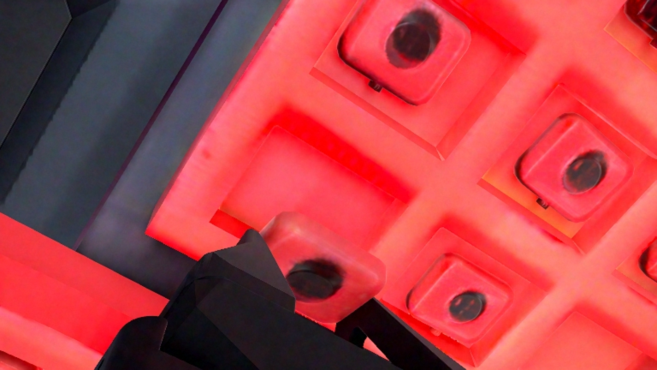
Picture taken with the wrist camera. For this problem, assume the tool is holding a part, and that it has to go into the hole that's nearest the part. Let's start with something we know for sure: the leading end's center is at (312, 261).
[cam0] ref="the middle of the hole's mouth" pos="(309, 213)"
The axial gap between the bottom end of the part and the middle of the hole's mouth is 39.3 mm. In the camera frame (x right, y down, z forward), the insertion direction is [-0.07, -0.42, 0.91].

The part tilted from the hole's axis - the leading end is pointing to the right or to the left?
Right

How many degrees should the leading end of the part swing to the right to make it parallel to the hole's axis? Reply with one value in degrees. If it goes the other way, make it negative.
-13
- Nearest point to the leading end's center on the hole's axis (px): (314, 269)
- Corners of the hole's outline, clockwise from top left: (275, 122), (409, 205), (339, 292), (208, 222)

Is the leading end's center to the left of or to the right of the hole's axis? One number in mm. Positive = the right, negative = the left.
-0.4

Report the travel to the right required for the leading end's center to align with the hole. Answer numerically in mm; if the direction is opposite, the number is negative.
0.4

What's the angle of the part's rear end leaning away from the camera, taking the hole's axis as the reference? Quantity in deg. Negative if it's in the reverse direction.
17
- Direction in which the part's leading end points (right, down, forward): [0.14, -0.66, 0.74]
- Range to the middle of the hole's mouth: 22.6 cm
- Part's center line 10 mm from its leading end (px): (307, 285)

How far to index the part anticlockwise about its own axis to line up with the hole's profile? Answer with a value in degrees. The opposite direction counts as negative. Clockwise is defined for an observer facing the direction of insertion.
1

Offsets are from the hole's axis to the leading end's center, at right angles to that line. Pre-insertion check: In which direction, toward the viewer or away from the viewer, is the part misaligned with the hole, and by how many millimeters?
Toward the viewer, 3.1 mm

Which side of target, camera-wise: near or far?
Near.
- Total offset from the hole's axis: 3.1 mm
